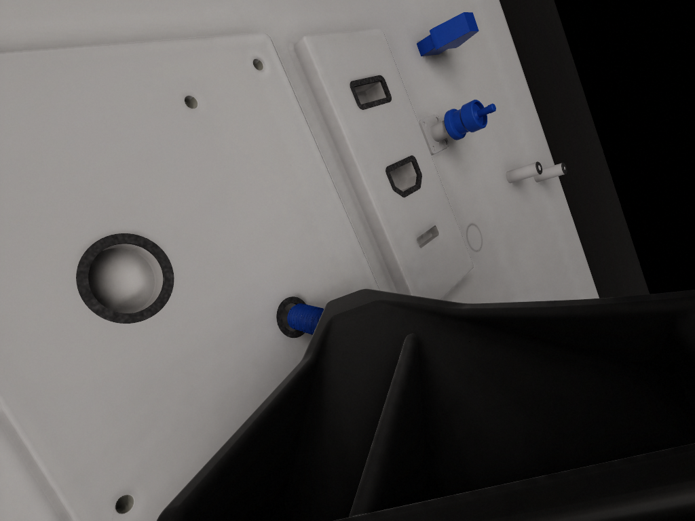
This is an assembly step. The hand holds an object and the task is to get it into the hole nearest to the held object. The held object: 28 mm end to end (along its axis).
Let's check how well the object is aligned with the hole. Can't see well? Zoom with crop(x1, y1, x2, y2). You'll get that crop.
crop(250, 280, 350, 380)
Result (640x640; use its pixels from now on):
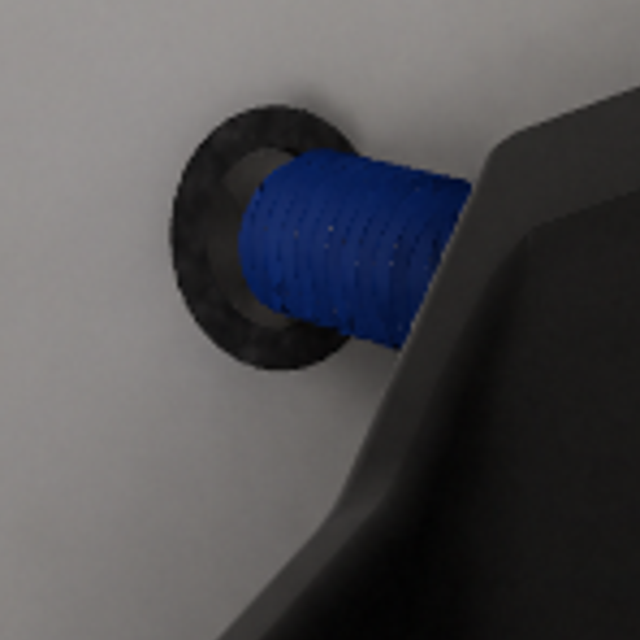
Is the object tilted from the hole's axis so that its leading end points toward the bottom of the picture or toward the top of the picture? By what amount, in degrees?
up, 12°
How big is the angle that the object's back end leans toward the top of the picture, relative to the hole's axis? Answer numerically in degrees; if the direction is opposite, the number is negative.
-12
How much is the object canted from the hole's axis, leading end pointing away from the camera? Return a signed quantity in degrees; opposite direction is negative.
3
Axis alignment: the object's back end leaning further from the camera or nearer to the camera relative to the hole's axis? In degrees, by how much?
nearer, 3°
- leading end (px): (309, 232)
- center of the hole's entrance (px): (281, 237)
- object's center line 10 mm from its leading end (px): (430, 265)
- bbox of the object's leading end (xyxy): [236, 147, 379, 317]
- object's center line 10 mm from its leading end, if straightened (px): (439, 218)
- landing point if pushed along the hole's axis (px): (280, 235)
